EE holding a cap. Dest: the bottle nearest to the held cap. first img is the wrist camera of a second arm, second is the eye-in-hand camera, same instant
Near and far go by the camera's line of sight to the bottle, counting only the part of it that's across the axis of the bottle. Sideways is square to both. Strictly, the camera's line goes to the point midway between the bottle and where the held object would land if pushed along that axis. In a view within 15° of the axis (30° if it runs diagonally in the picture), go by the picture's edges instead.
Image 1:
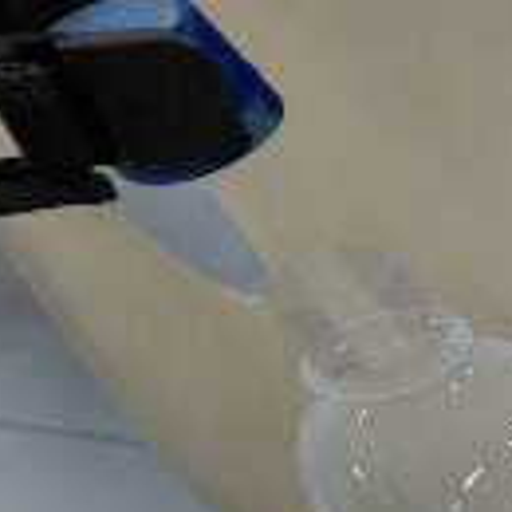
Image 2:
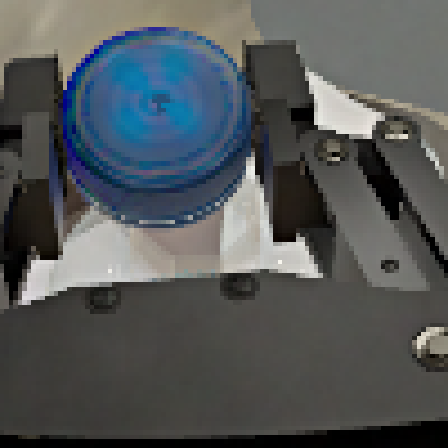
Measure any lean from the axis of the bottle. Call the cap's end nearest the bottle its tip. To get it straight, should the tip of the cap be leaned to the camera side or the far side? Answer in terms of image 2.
Lean it 7.4° to the camera side.
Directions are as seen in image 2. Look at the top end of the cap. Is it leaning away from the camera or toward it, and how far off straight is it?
Toward the camera, 7.4 degrees
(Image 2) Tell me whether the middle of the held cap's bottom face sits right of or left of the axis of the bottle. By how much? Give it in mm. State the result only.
left, 6.5 mm
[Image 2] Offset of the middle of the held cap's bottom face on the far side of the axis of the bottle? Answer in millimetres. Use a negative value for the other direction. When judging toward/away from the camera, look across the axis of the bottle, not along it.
-2.0
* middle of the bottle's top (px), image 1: (326, 275)
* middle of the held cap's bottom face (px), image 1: (202, 137)
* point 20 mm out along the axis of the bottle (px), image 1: (238, 164)
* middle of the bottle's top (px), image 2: (194, 206)
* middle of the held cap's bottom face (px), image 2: (158, 149)
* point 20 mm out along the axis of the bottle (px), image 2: (195, 149)
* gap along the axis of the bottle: 23.1 mm
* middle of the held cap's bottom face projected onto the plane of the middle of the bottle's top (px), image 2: (160, 215)
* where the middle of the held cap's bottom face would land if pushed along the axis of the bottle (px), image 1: (305, 265)
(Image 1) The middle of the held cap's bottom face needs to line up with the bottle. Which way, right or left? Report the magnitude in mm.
right, 2.0 mm
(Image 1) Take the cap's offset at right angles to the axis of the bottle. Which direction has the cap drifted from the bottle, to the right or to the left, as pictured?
It has drifted to the left.
